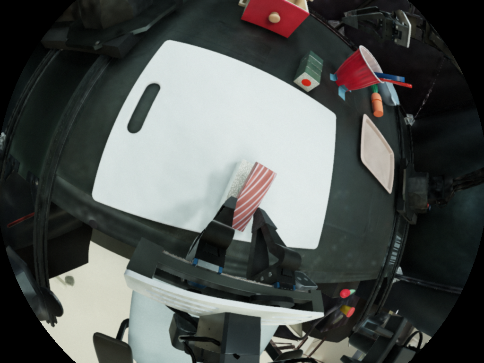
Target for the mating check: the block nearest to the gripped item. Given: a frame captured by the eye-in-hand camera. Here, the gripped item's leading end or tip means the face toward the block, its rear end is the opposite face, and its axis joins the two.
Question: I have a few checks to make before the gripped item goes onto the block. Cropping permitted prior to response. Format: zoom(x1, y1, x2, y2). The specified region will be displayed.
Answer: zoom(210, 140, 310, 240)
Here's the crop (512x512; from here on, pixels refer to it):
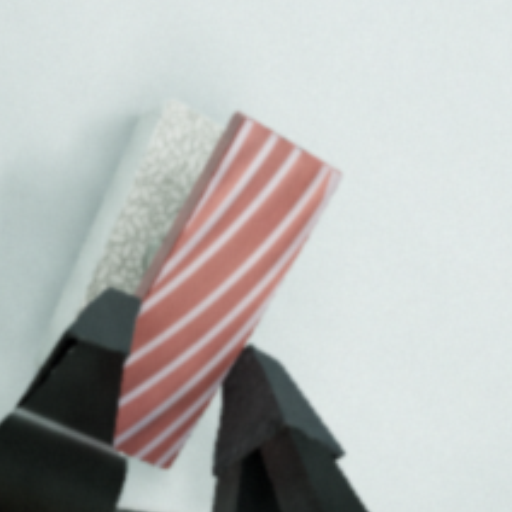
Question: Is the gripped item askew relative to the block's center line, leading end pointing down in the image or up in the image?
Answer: up
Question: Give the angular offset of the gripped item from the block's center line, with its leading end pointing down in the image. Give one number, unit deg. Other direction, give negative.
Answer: -18.1
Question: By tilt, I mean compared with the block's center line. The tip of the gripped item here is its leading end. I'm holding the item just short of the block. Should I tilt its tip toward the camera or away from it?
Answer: Toward the camera.
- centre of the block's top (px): (177, 264)
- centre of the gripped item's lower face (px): (197, 290)
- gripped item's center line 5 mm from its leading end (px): (202, 298)
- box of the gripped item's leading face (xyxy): [67, 108, 331, 451]
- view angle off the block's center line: 19.9 degrees
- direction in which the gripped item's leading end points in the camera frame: [-0.15, -0.25, 0.96]
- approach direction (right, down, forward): [-0.33, 0.05, 0.94]
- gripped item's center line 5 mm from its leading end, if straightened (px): (206, 291)
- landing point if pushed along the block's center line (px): (176, 288)
